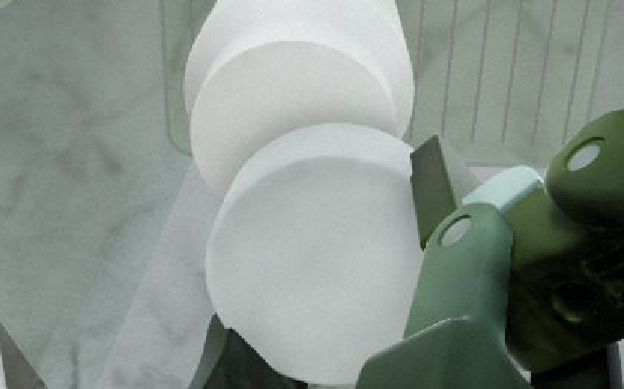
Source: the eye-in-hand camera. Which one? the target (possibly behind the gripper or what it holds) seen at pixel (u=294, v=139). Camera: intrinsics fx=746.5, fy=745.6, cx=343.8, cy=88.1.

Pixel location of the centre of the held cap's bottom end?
(338, 235)
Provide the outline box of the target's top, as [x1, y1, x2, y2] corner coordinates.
[191, 40, 398, 227]
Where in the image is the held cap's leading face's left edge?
(219, 227)
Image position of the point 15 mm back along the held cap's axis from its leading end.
(335, 274)
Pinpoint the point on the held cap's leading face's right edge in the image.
(457, 243)
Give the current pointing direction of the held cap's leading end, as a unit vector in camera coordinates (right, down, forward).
[0.03, -0.27, 0.96]
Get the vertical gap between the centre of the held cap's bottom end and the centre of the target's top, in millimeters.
6.4 mm
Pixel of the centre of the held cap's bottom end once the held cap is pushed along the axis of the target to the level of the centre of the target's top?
(338, 218)
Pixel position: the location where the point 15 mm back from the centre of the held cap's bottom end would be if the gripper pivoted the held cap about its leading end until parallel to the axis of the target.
(338, 282)
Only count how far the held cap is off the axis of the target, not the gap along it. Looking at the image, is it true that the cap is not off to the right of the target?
No
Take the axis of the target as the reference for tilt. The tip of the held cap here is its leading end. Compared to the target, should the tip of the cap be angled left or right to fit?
Left.
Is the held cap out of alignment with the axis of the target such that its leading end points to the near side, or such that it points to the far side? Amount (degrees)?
Far side, 6 degrees
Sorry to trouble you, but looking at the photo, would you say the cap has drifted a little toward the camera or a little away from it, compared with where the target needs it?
away
